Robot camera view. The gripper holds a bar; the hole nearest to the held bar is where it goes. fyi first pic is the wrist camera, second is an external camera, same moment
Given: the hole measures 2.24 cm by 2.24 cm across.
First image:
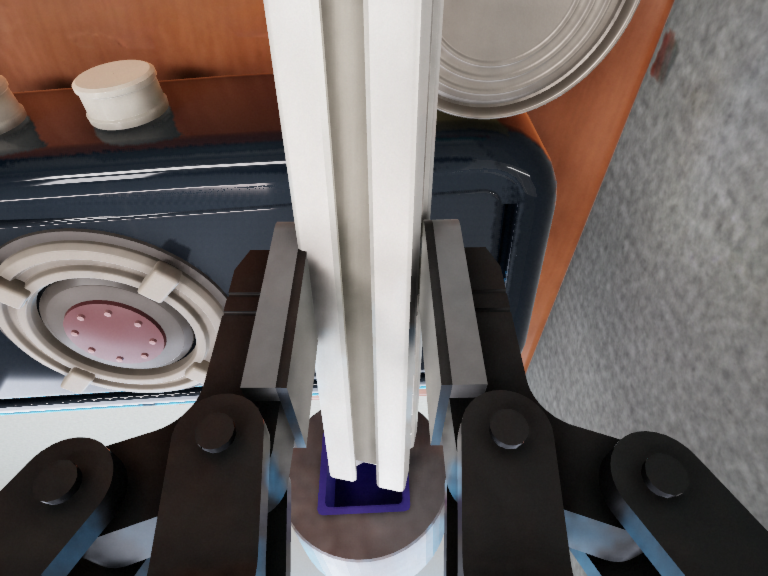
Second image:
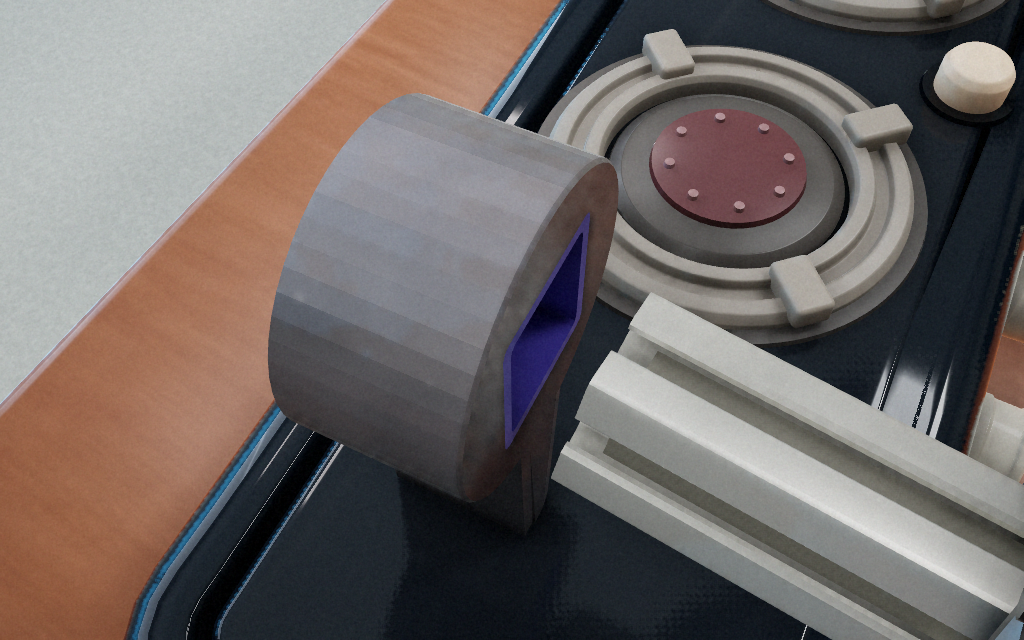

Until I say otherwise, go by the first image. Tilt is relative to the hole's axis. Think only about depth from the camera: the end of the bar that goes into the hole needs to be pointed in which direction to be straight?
Away from the camera
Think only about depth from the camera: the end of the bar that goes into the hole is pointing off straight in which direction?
Toward the camera
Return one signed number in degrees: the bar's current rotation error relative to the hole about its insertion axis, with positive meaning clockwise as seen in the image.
14
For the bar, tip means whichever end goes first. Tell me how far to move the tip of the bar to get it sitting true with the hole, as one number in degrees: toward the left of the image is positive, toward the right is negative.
-5°
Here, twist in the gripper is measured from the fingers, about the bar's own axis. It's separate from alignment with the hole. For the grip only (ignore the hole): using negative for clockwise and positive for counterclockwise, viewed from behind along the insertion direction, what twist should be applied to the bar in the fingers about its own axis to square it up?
13°
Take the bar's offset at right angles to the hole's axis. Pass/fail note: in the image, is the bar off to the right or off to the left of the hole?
Off to the right
